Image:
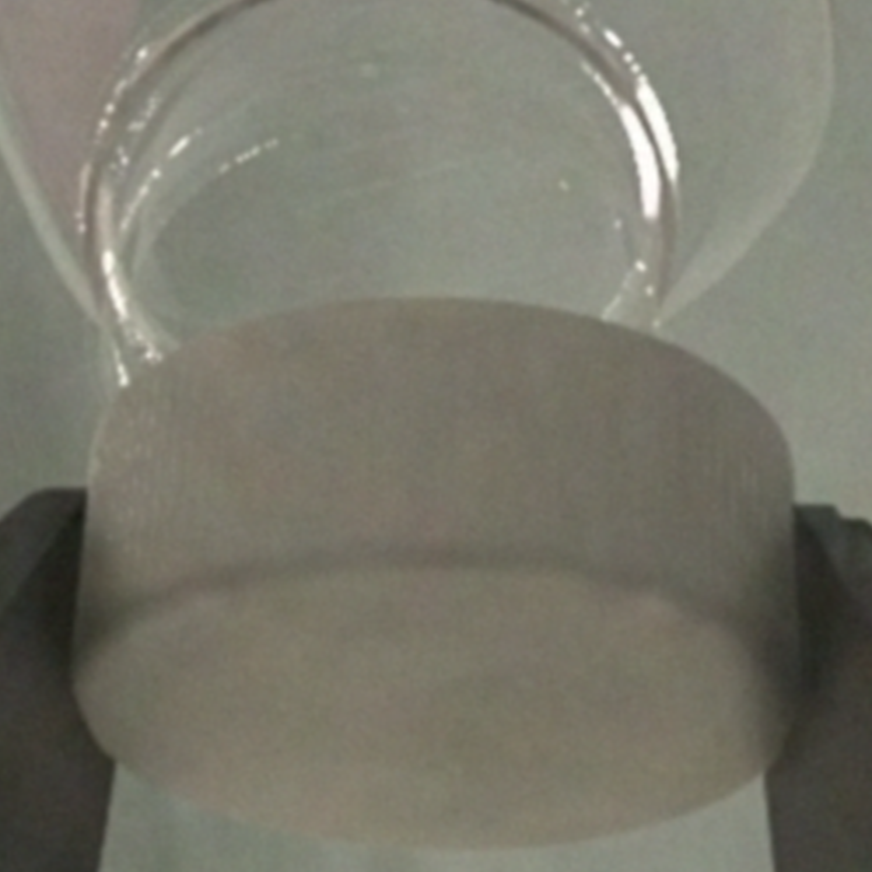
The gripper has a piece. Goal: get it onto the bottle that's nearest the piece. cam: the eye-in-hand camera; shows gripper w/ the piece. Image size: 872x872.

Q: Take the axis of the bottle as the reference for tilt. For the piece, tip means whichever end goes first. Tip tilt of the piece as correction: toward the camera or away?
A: As correction, the tip should be tilted 26.1° away from the camera.
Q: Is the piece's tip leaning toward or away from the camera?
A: It's leaning toward the camera.
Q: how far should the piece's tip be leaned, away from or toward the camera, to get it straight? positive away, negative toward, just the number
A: +26.1°
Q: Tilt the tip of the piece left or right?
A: Left
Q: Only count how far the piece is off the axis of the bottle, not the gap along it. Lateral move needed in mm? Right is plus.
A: -3.7 mm
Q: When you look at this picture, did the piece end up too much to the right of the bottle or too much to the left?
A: right
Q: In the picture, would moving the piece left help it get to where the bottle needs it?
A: Yes
